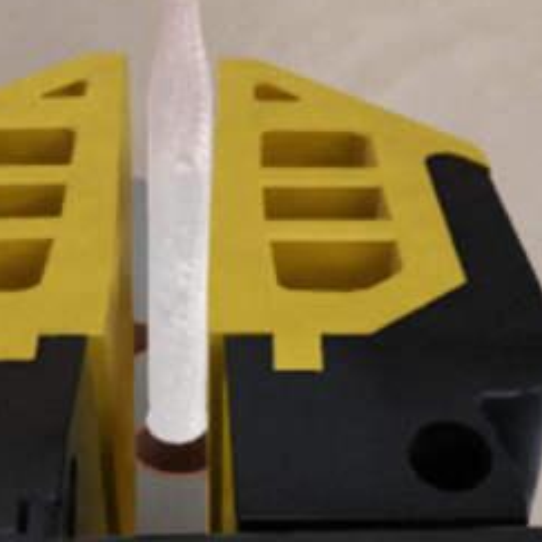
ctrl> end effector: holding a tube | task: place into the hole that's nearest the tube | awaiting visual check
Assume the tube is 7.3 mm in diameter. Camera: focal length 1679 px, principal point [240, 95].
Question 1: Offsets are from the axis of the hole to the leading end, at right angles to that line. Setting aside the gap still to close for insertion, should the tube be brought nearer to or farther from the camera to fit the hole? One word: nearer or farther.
farther
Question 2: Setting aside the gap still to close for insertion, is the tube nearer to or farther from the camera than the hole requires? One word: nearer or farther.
nearer
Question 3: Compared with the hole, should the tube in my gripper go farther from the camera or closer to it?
It should go farther from the camera.
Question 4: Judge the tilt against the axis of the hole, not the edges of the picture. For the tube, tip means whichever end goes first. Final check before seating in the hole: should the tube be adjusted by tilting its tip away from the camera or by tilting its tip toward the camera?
It should be adjusted by tilting its tip 11° toward the camera.
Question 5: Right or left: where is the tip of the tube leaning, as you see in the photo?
right
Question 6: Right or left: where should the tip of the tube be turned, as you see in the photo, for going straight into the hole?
left
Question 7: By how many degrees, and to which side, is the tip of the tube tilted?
4° to the right
